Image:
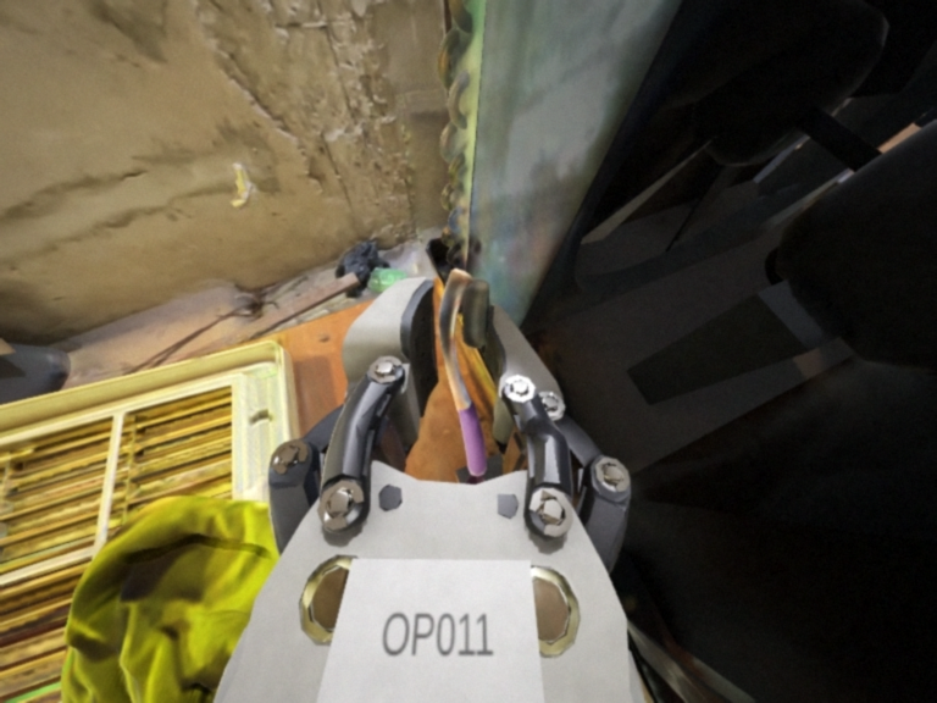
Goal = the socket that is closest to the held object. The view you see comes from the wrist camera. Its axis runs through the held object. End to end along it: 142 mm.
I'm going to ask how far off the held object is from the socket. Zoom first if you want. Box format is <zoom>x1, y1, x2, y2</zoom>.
<zoom>410, 400, 540, 530</zoom>
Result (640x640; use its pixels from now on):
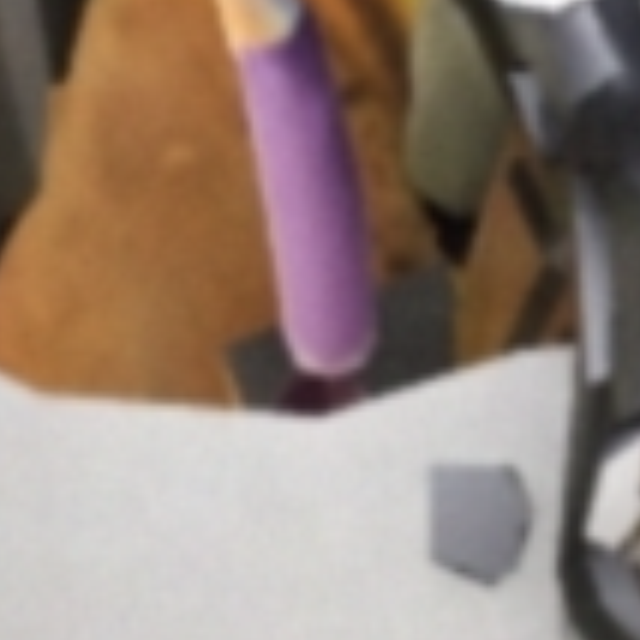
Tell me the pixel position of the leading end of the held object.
(331, 334)
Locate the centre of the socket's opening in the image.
(322, 413)
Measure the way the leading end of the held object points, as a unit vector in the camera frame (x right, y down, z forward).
[0.08, 0.79, 0.60]
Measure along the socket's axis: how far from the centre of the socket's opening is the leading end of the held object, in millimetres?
13 mm
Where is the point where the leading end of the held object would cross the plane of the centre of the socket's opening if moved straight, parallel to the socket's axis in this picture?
(336, 384)
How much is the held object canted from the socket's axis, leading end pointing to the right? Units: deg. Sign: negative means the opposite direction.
0.2
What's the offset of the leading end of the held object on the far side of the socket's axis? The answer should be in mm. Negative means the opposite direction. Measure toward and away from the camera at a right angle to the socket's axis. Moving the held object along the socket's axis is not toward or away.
4
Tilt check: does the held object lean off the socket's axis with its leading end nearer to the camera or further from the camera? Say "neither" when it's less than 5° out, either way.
neither
